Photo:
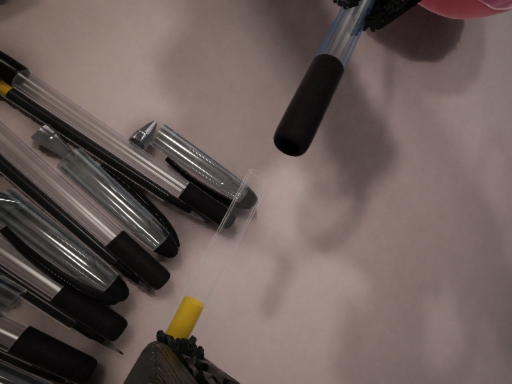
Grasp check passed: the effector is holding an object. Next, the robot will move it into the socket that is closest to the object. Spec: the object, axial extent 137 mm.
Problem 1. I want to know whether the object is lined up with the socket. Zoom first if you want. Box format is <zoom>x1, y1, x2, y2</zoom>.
<zoom>150, 50, 390, 290</zoom>
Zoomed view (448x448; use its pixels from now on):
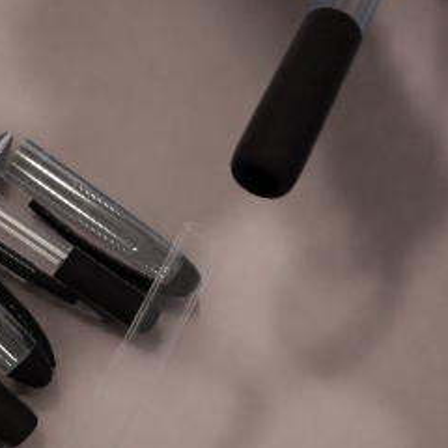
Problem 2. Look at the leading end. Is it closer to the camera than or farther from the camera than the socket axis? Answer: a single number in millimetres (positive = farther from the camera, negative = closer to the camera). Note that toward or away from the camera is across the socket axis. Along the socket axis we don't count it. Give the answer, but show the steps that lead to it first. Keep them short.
Leading end at [205, 233], socket at [258, 179]
Gap along the axis ≈ 10.9 mm
Pushed straight in, it lands at [240, 163]
Its miss has a component of 6.2 px closer to the camera
Scale that way ≈ 3.74 px/mm
Offset = 6.2 / 3.74 = 1.7 mm
Final answer: -1.7
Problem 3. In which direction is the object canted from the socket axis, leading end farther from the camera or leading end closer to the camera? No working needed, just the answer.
closer
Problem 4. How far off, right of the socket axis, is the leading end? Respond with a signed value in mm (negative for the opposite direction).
-3.0
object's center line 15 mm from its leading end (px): [148, 342]
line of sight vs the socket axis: 61 degrees
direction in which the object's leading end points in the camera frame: [0.45, -0.88, 0.18]
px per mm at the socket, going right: 7.5
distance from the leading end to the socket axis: 3.5 mm
